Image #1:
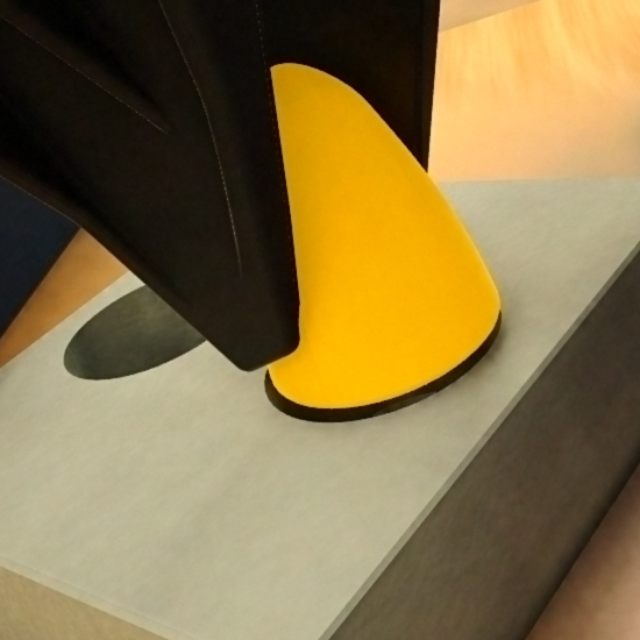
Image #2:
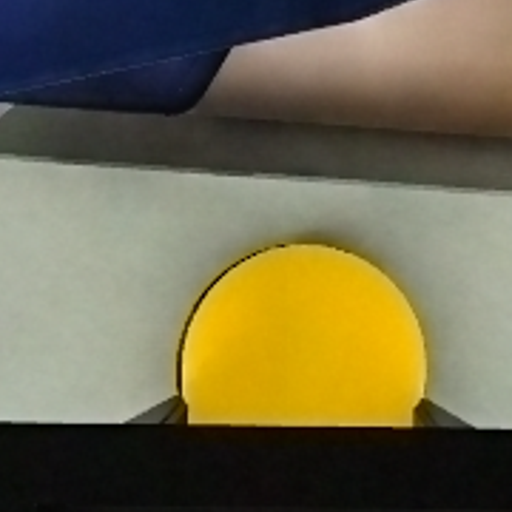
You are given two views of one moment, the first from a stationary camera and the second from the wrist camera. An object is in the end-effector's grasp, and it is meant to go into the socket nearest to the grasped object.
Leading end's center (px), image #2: (304, 363)
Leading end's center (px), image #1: (384, 337)
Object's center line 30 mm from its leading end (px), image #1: (305, 135)
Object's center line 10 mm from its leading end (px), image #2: (302, 402)
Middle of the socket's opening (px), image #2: (301, 370)
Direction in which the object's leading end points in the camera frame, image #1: [0.34, 0.81, 0.48]
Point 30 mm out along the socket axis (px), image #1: (304, 146)
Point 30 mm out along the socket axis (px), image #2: (295, 500)
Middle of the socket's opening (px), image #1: (380, 344)

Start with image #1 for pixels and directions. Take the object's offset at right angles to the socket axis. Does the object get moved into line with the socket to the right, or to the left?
left

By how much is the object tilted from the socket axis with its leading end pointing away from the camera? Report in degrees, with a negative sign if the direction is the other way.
-1

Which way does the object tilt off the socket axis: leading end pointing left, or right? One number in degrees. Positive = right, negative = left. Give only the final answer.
1

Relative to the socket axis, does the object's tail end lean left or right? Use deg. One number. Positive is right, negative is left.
-1
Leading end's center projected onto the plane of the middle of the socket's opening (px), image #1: (388, 346)
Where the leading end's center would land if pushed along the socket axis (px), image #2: (304, 358)

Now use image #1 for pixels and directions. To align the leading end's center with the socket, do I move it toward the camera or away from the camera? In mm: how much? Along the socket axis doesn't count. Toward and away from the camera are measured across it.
Away, 1.4 mm

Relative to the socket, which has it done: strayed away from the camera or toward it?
toward
